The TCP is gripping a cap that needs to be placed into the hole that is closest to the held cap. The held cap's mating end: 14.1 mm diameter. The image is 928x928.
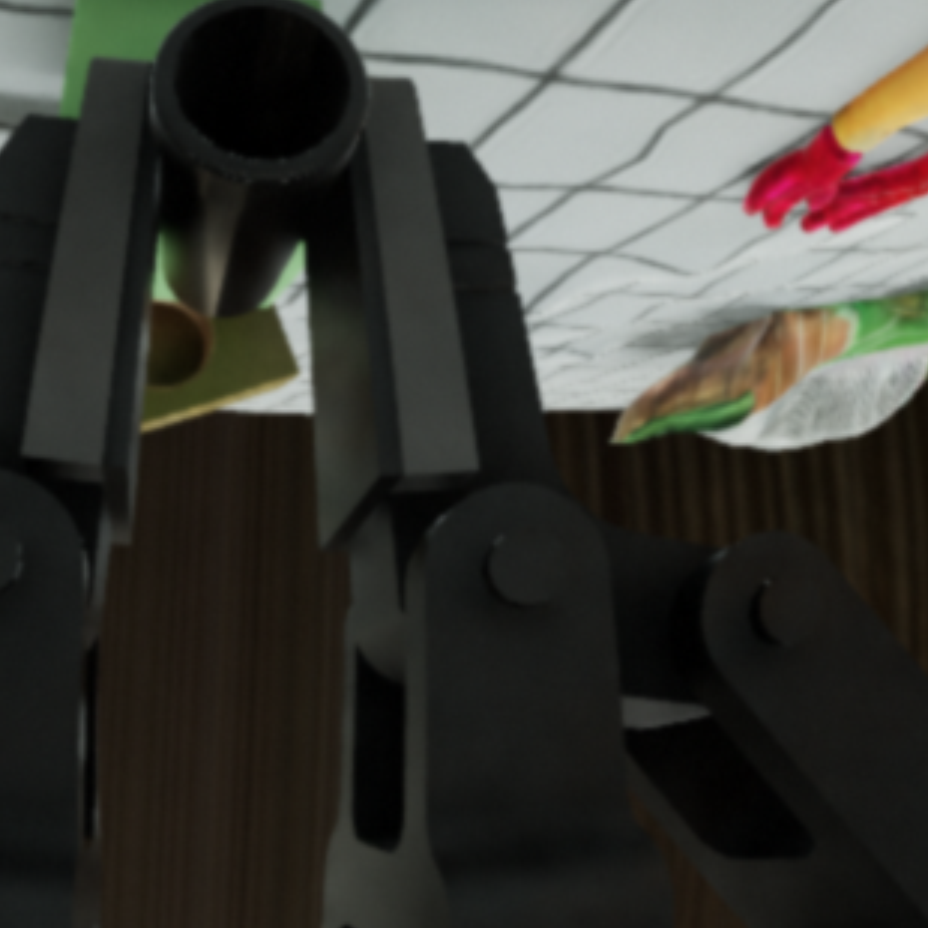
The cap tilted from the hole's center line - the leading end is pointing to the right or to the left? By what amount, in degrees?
3.8 deg right
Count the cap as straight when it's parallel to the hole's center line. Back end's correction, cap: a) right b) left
a
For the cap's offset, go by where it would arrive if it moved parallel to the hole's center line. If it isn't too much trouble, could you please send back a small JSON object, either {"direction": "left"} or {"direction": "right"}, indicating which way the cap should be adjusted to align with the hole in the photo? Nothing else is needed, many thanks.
{"direction": "left"}
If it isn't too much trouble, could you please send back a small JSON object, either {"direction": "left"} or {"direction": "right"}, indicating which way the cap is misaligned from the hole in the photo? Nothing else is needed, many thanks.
{"direction": "right"}
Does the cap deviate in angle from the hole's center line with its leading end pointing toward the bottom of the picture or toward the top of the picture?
Down
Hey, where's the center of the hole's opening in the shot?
[160, 337]
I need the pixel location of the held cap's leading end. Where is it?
[220, 262]
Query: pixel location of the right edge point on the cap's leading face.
[280, 263]
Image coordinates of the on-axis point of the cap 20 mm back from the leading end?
[235, 199]
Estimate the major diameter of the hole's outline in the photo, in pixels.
103
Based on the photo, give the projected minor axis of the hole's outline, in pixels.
97
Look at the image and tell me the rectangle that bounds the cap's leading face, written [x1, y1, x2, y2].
[161, 208, 280, 319]
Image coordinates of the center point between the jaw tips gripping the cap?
[242, 192]
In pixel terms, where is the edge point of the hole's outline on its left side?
[109, 334]
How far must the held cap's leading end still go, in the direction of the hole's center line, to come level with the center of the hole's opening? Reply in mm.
Unclear when looking along the axis: probably 36 to 53 mm. A look from the side would help.
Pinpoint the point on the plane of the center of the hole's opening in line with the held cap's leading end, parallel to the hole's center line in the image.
[180, 341]
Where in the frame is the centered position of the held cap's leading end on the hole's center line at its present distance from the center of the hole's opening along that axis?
[192, 257]
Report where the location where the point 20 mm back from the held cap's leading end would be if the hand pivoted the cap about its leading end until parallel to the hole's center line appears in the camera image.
[249, 207]
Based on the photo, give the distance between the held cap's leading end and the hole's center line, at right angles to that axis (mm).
3.4
